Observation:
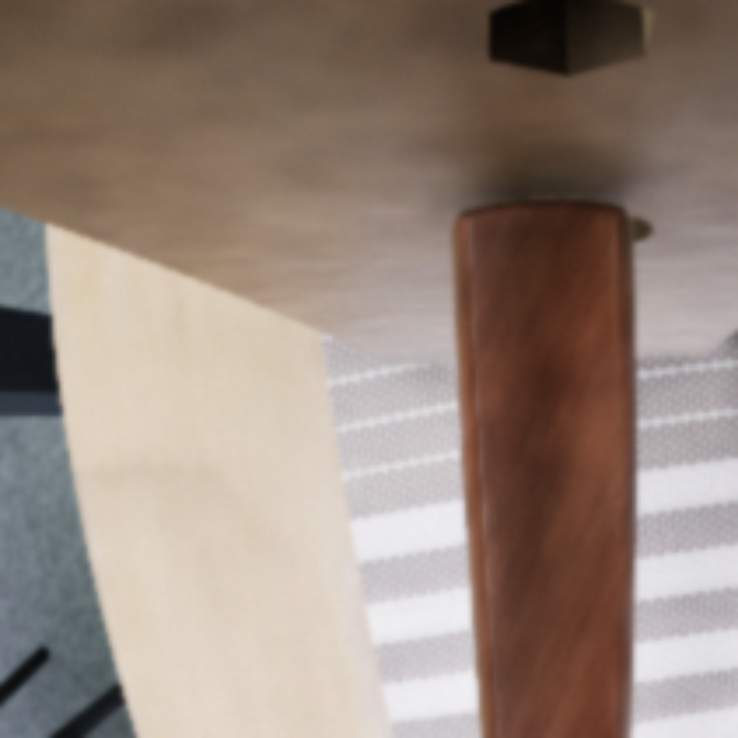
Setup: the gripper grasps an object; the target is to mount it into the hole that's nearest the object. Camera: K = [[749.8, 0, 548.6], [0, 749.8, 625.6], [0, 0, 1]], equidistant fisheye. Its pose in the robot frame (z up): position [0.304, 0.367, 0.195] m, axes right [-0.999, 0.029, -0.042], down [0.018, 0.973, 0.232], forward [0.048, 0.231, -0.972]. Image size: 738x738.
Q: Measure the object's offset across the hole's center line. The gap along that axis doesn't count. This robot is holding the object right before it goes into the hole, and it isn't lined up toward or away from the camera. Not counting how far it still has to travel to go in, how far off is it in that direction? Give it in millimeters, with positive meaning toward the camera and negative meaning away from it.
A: +12.4 mm
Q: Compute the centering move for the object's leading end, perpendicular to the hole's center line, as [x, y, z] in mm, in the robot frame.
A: [-2.5, 0.0, -12.4]
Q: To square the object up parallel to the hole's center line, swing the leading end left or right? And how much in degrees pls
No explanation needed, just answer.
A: 0.0 degrees
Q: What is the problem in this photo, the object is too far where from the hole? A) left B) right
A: A
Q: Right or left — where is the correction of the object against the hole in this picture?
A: Right
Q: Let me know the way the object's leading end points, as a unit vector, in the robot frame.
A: [0.00, -1.00, 0.00]
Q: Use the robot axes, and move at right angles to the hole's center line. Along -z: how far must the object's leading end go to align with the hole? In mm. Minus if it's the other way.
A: 12.4
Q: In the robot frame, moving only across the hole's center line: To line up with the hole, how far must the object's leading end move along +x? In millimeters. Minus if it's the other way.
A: -2.5
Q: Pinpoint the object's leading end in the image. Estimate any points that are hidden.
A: (541, 202)
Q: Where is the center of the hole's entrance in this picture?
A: (570, 232)
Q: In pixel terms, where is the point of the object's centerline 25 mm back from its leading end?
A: (549, 467)
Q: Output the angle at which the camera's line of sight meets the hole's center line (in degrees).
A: 73.3
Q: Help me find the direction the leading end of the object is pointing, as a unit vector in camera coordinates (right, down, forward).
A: [-0.03, -0.97, -0.23]
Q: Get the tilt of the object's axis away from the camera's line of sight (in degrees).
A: 71.1
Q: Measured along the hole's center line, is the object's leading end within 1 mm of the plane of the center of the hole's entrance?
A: yes
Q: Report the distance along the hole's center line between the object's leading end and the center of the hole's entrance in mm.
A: 0.6 mm
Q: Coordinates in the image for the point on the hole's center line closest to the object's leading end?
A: (571, 237)
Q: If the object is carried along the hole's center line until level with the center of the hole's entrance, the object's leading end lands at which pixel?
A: (541, 196)
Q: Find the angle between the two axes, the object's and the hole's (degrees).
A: 0.1
